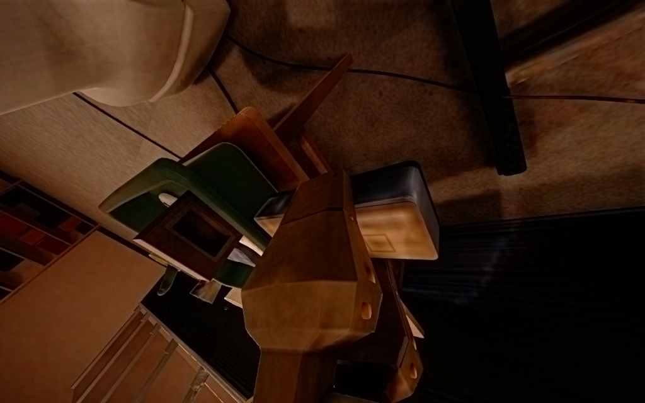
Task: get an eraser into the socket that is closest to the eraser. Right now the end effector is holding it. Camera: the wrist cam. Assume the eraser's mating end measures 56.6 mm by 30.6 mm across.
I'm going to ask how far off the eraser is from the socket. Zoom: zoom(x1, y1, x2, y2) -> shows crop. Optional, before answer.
zoom(90, 23, 470, 403)
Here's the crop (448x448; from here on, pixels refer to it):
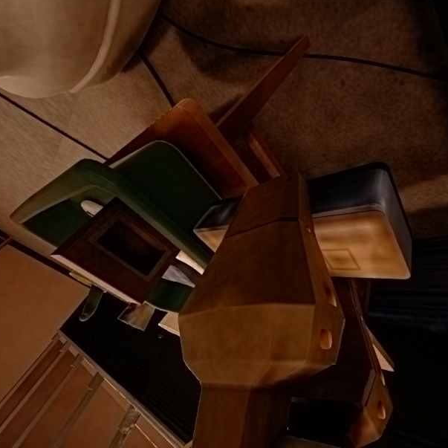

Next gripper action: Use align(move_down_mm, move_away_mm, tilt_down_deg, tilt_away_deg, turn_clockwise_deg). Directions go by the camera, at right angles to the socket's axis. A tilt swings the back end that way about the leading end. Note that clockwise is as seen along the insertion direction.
align(0.1, -24.7, 0, 1, 0)

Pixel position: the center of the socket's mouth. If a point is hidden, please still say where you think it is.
(134, 246)

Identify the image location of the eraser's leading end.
(224, 238)

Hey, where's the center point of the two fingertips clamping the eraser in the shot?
(303, 224)

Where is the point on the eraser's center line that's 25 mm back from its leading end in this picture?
(245, 236)

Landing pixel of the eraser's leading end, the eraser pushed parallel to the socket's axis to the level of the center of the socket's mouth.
(159, 244)
